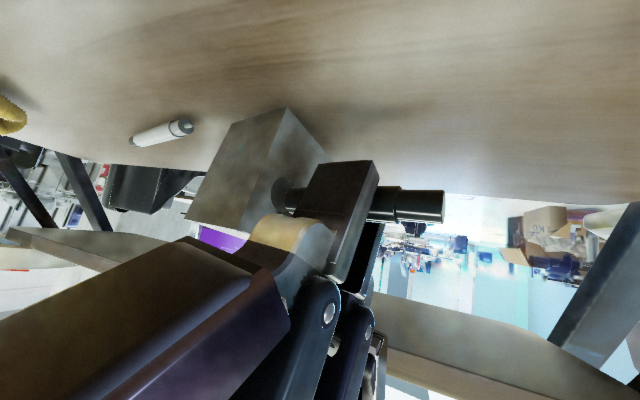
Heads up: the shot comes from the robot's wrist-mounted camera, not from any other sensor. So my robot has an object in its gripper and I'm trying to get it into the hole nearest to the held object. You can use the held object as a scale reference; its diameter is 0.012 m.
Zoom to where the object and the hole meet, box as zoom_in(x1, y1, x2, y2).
zoom_in(230, 140, 330, 240)
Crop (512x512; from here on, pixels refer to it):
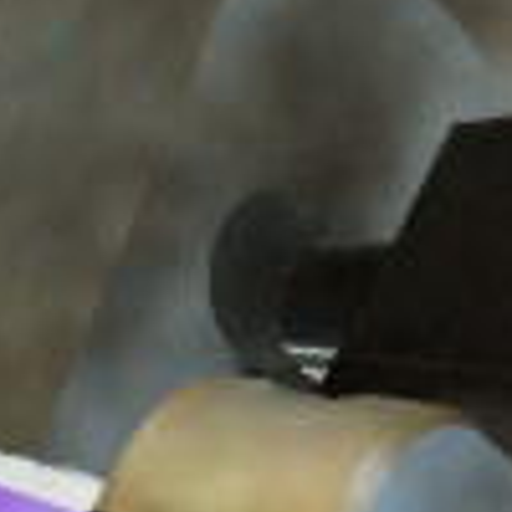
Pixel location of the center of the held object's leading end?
[327, 309]
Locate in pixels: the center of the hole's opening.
[276, 278]
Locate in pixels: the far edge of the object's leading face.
[373, 310]
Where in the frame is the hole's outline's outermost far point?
[336, 282]
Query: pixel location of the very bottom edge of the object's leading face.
[325, 380]
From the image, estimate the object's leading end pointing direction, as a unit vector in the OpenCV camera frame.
[-0.81, -0.03, 0.59]
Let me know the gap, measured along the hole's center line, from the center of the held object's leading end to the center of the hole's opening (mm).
10
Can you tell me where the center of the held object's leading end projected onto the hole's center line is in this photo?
[358, 281]
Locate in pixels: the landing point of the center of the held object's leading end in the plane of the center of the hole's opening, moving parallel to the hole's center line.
[244, 305]
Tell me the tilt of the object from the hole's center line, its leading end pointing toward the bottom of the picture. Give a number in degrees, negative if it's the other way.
0.1
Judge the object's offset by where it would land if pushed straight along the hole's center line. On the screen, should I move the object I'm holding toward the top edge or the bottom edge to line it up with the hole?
top
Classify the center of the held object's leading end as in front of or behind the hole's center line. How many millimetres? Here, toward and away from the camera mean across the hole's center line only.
4 mm in front
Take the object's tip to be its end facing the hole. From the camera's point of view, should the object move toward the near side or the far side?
Toward the far side.
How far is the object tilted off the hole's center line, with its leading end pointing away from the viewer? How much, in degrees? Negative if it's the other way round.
0.7
